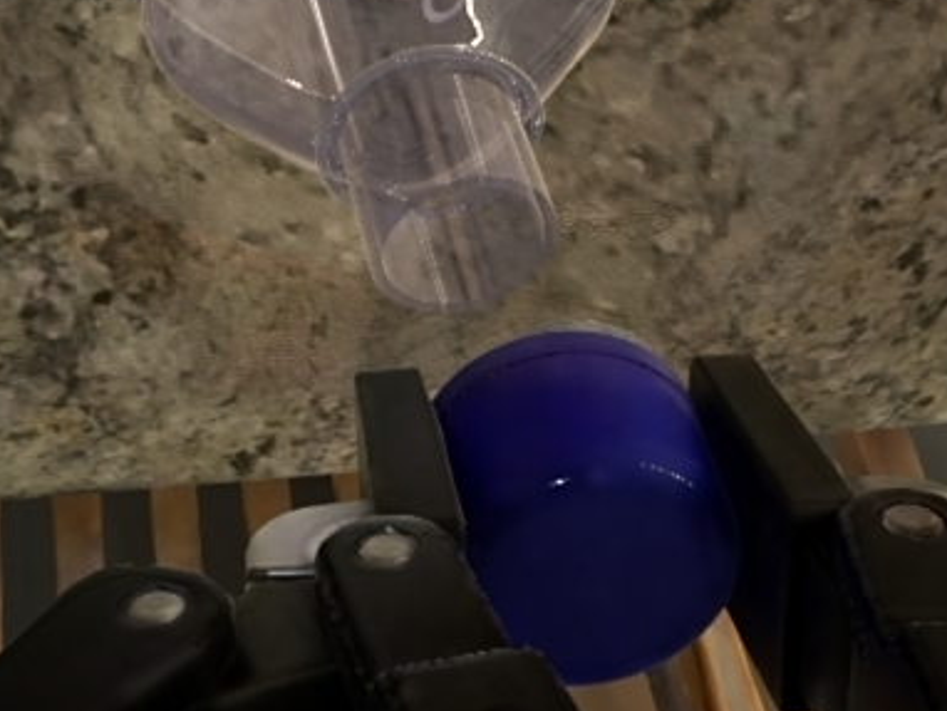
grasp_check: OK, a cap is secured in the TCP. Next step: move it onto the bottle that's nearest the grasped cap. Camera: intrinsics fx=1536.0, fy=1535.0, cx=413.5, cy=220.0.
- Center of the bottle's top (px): (464, 247)
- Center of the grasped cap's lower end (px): (554, 446)
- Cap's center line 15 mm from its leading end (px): (581, 540)
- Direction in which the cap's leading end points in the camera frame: [-0.10, -0.50, 0.86]
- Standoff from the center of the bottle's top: 37.8 mm
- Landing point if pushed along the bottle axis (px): (476, 206)
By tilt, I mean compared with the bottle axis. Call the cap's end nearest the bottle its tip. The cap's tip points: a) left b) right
b
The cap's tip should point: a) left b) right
a
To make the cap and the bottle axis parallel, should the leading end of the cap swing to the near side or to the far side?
Near side
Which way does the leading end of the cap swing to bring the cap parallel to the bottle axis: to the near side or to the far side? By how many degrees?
16° to the near side
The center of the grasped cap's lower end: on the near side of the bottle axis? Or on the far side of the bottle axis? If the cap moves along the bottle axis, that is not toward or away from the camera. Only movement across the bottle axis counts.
Near side
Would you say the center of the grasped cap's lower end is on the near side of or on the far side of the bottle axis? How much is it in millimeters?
6.8 mm to the near side
